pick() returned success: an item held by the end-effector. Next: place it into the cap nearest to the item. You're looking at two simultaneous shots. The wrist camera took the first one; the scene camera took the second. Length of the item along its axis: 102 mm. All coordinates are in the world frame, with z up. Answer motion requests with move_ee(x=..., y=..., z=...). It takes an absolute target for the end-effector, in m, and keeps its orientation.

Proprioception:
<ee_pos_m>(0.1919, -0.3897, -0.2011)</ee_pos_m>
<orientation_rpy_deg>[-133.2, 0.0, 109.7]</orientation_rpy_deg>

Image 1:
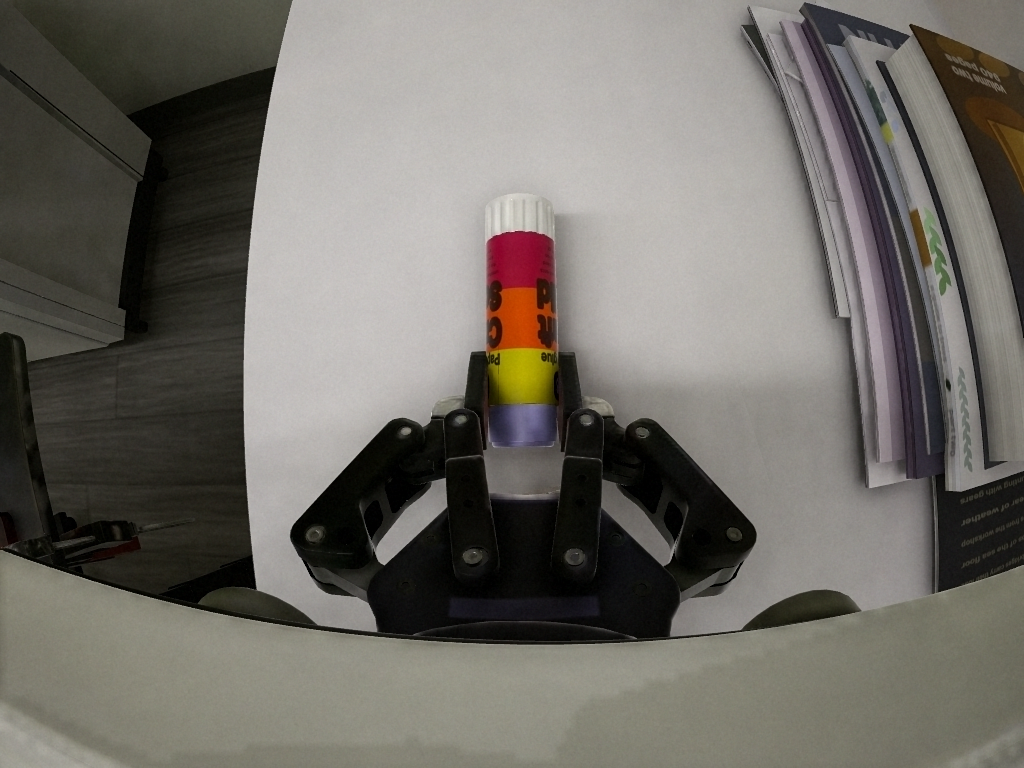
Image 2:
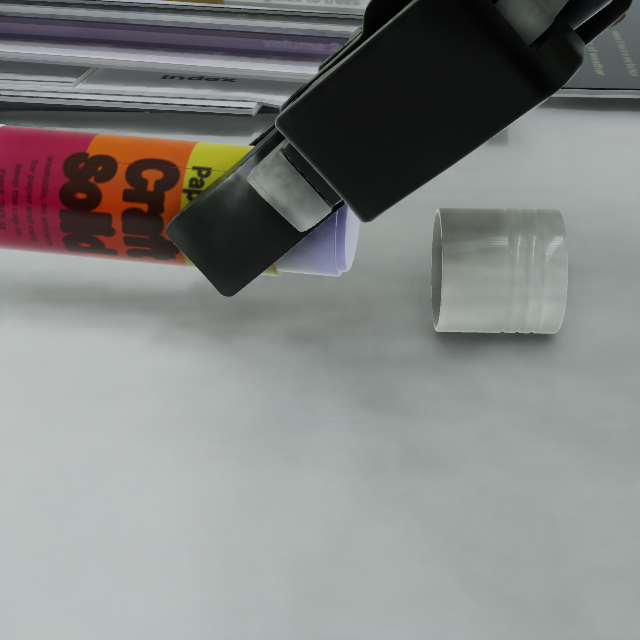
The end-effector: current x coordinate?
0.1919
